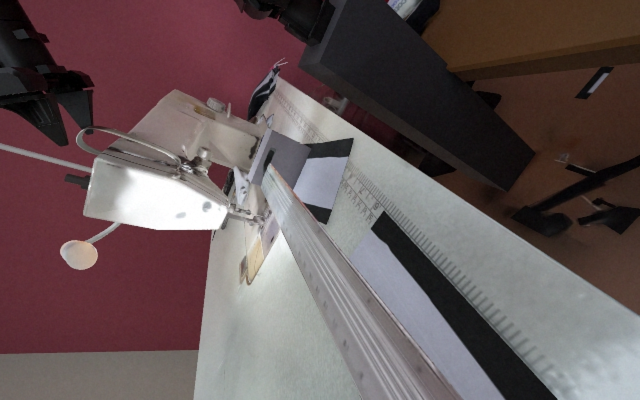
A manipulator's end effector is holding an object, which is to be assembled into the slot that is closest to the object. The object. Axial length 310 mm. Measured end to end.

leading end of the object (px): (265, 175)
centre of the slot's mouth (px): (267, 162)
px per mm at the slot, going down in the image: 0.8
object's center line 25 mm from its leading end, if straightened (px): (269, 182)
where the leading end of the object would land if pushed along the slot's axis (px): (258, 164)
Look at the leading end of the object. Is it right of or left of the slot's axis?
left
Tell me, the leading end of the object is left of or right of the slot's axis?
left
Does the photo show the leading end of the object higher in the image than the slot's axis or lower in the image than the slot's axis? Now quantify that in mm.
1.1 mm lower
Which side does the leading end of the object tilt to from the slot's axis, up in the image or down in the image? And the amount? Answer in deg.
1 degree down
